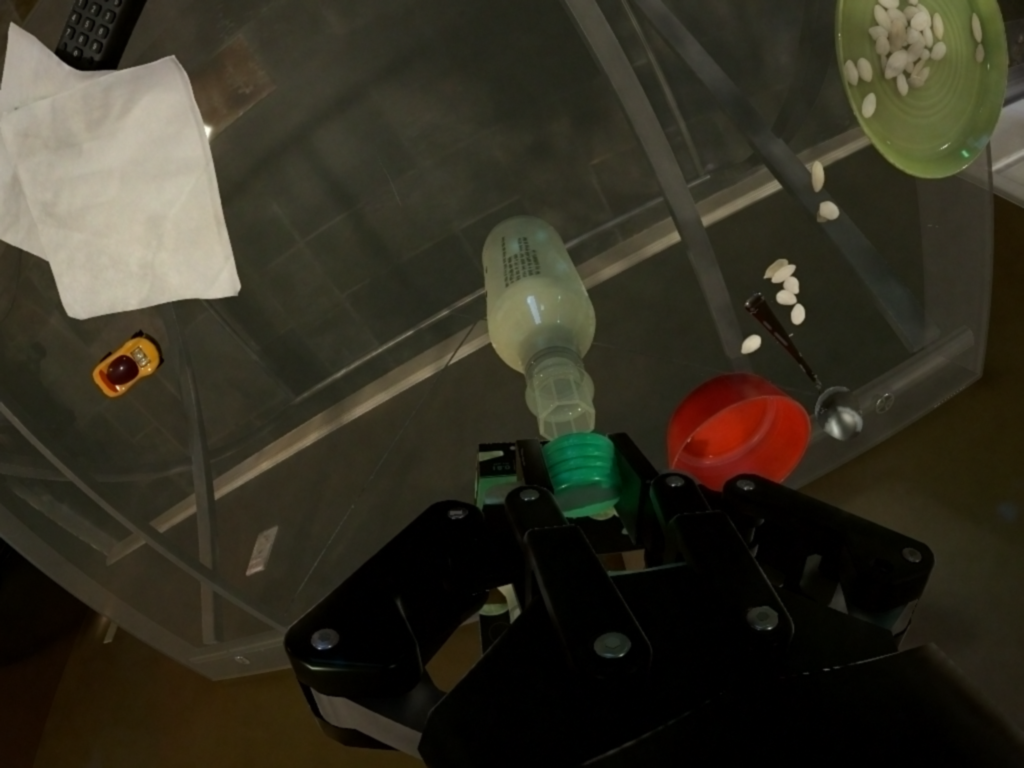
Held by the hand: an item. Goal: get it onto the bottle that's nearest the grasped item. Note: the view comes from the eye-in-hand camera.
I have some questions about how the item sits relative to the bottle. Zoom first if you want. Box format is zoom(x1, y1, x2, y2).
zoom(460, 330, 640, 510)
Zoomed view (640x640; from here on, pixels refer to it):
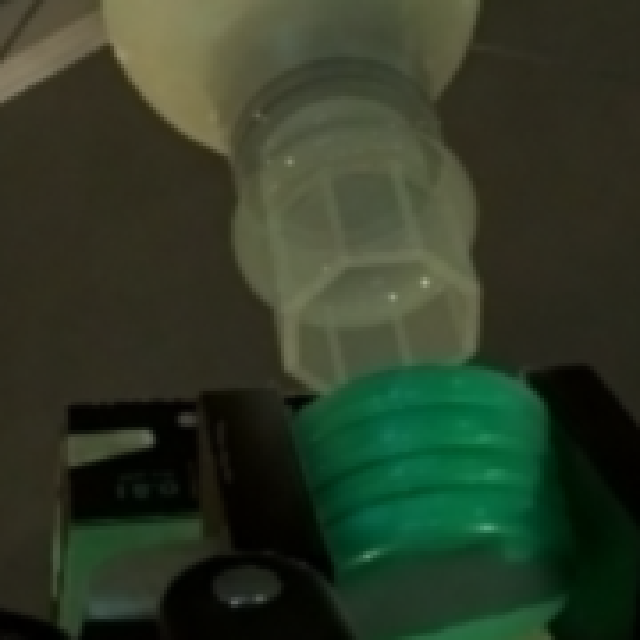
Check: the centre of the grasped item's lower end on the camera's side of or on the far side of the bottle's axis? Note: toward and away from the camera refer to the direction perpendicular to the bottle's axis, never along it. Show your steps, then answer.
Leading end at (410, 438), bottle at (381, 330)
Gap along the axis ≈ 12.6 mm
Pushed straight on, it lands at (388, 349)
Its miss has a component of 19.6 px away from the camera
Scale that way ≈ 7.79 px/mm
Offset = 19.6 / 7.79 = 2.5 mm
So: Far side
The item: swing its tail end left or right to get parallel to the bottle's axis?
Right
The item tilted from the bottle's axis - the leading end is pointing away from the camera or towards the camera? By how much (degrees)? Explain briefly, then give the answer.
If it were straight, the item would be seen about 45° from end-on
It's seen about 59° from end-on
Its tail end leans 59 - 45 = 14° away from the camera, so its leading end points towards the camera
So: Towards, 14°
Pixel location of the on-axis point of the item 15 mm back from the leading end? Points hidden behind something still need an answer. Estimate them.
(435, 584)
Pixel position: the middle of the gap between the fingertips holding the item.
(398, 469)
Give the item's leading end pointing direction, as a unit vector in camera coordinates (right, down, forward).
[-0.08, -0.77, 0.64]
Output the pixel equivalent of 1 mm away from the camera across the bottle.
7.9
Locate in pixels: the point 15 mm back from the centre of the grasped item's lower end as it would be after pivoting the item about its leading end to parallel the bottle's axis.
(439, 558)
